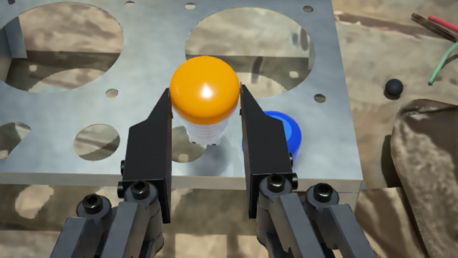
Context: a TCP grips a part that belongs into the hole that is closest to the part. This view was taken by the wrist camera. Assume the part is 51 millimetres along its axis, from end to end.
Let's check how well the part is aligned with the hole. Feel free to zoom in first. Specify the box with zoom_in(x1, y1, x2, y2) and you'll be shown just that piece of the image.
zoom_in(110, 30, 300, 220)
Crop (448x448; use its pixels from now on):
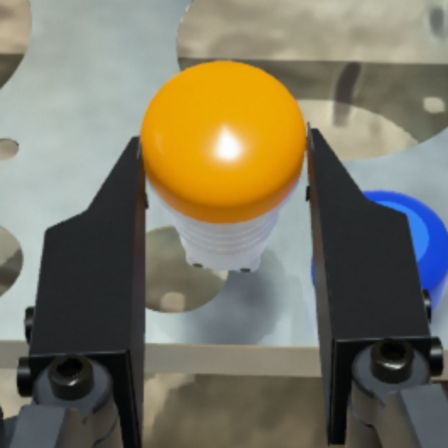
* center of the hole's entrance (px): [174, 268]
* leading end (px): [225, 246]
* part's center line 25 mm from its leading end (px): [224, 191]
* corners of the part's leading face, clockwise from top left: [194, 216], [262, 223], [256, 276], [187, 269]
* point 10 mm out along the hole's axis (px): [171, 237]
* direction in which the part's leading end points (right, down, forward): [-0.04, 0.40, 0.91]
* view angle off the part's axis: 23 degrees
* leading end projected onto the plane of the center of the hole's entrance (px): [225, 255]
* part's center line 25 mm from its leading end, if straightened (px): [223, 163]
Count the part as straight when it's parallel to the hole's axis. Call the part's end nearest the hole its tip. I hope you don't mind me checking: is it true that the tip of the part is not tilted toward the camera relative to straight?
Yes
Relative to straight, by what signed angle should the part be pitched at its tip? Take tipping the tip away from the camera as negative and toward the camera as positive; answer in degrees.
+14°
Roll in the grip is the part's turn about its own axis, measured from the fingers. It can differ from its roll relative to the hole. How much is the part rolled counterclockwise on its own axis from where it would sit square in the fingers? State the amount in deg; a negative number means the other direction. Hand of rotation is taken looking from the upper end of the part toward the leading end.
-8
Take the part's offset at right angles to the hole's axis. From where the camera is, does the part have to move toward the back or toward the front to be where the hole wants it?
front
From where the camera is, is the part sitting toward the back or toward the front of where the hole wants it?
back
